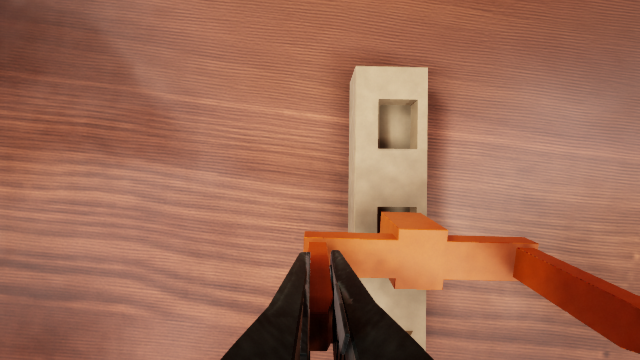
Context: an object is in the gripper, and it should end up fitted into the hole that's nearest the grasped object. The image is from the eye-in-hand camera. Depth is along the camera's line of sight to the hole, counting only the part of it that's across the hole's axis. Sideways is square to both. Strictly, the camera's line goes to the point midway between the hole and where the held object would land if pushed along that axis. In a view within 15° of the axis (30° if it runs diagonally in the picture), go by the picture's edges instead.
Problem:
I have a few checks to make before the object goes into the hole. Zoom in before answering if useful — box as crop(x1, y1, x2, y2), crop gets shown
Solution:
crop(320, 150, 530, 360)
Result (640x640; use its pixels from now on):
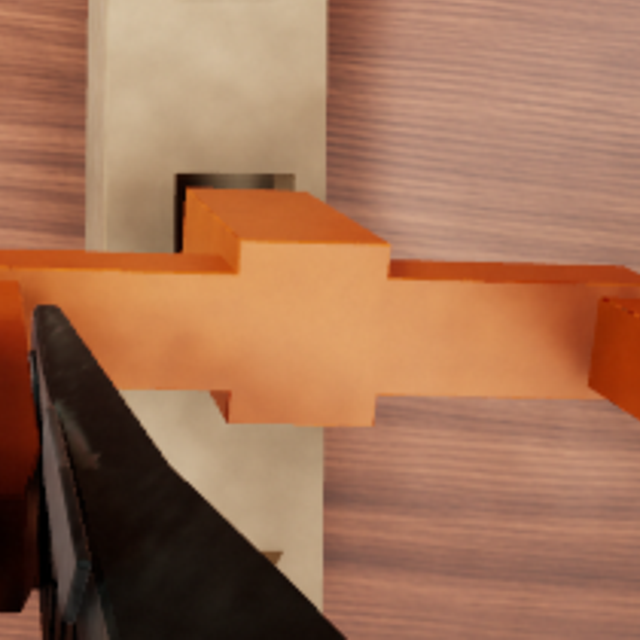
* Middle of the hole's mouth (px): (234, 249)
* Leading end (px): (241, 263)
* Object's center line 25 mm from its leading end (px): (293, 319)
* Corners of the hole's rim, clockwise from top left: (175, 172), (295, 174), (294, 326), (173, 325)
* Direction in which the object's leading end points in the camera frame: [-0.02, -0.12, 0.99]
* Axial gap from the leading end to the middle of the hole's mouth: 0.7 cm
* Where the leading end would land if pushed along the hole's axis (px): (229, 256)
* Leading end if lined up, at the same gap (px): (246, 256)
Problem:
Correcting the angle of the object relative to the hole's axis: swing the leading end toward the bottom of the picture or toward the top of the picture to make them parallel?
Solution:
Down
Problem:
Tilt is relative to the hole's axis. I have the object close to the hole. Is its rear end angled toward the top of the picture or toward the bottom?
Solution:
Bottom
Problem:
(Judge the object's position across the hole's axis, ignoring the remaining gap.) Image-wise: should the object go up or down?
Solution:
Up
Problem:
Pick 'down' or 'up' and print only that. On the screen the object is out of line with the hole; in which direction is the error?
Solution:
down
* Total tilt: 8°
